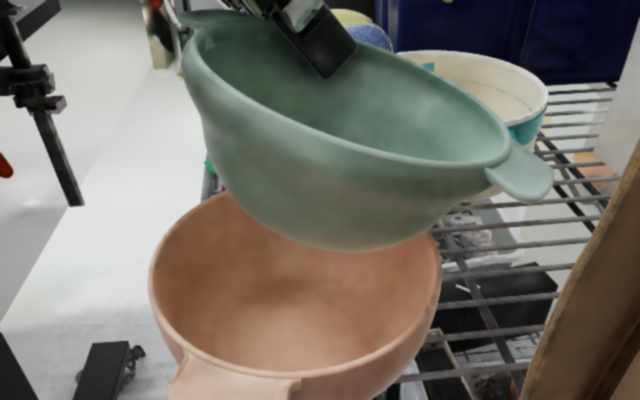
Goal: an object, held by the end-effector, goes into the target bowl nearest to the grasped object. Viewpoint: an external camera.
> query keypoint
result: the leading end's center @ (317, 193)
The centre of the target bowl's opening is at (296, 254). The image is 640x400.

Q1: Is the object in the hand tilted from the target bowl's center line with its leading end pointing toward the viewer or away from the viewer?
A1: toward

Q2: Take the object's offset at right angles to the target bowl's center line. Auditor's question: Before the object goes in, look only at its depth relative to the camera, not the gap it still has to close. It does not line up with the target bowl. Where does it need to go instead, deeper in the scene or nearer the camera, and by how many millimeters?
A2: Nearer the camera, 14.4 mm

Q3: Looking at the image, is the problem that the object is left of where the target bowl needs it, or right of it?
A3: It's right of it.

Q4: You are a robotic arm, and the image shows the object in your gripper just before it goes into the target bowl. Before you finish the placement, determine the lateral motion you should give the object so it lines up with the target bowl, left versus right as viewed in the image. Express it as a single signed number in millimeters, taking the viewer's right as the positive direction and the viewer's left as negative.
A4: -9.3 mm

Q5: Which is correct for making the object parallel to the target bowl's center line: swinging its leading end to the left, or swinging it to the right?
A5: right
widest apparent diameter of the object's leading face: 191 px
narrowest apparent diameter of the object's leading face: 95 px
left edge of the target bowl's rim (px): (156, 258)
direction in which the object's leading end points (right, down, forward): [-0.29, 0.82, 0.50]
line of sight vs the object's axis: 60°
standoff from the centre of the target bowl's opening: 20.1 mm
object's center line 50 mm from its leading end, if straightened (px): (315, 79)
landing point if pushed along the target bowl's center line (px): (317, 231)
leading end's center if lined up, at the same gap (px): (294, 215)
